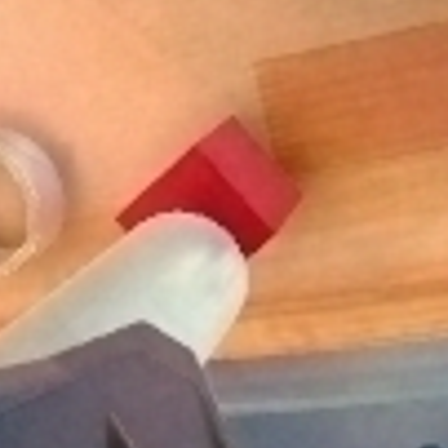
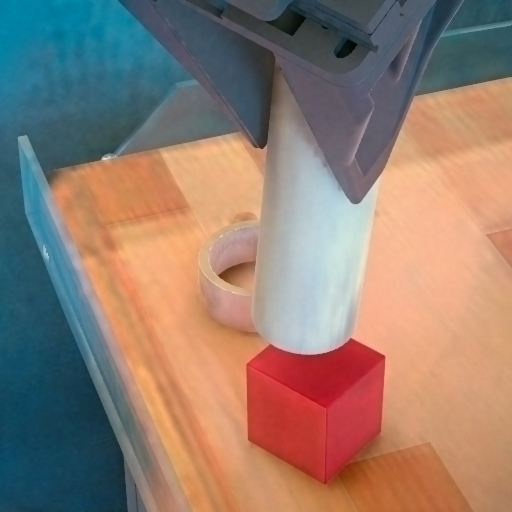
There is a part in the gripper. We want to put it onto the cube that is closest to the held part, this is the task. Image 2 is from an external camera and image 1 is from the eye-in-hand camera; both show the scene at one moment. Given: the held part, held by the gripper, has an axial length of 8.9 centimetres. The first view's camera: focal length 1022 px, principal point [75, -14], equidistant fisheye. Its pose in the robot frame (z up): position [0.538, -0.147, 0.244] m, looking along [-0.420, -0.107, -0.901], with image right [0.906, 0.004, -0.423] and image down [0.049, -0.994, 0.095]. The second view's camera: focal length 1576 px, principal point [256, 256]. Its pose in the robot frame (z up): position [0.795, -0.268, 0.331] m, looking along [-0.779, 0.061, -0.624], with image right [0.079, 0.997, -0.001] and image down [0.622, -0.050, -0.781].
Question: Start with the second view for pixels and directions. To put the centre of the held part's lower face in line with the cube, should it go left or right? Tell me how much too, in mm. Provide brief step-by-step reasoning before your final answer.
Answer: Leading end at [303, 318], cube at [316, 359]
Gap along the axis ≈ 19.2 mm
Pushed straight on, it lands at [302, 370]
Its miss has a component of 13.3 px left
Scale that way ≈ 3.57 px/mm
Offset = 13.3 / 3.57 = 3.7 mm
=> 3.7 mm right
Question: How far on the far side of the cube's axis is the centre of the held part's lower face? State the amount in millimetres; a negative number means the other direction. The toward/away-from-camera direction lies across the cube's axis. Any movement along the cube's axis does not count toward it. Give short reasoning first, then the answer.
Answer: The second view: leading end at [303, 318], cube at [316, 359]
The first view: leading end at [182, 276], cube at [192, 227]
Let g be the gap along the axis, d the offset away from the second view's camera, and s the offset to the right in the second view
s ≈ -3.7 mm
In the second view it looks 10.9 mm out along the axis: 0.74 g + 0.67 d = 10.9
In the first view it looks 6.1 mm across the axis (down is positive): -0.83 d - 0.56 s = 6.1
Solving: g = 19.1 mm, d = -4.9 mm
=> -4.9
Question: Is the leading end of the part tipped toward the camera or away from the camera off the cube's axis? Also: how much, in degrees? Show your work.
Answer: If it were straight, the part would be seen about 49° from end-on
It's seen about 46° from end-on
Its tail end leans 49 - 46 = 3° toward the camera, so its leading end points away from the camera
=> 3 deg away
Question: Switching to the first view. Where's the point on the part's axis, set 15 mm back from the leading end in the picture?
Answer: [161, 298]
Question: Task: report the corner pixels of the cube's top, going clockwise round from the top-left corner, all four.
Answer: [111, 218], [194, 142], [278, 235], [190, 307]
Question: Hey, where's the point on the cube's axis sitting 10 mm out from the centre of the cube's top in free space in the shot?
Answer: [178, 240]
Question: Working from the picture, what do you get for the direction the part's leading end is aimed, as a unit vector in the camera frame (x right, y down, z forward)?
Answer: [0.37, -0.03, 0.93]
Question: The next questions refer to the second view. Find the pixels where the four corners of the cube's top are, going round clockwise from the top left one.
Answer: [244, 363], [306, 312], [387, 354], [326, 409]
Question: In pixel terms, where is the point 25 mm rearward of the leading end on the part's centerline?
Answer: [312, 249]
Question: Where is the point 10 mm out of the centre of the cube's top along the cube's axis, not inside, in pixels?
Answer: [317, 332]
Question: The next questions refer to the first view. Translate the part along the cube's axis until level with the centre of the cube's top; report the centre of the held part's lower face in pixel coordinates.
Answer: [210, 247]
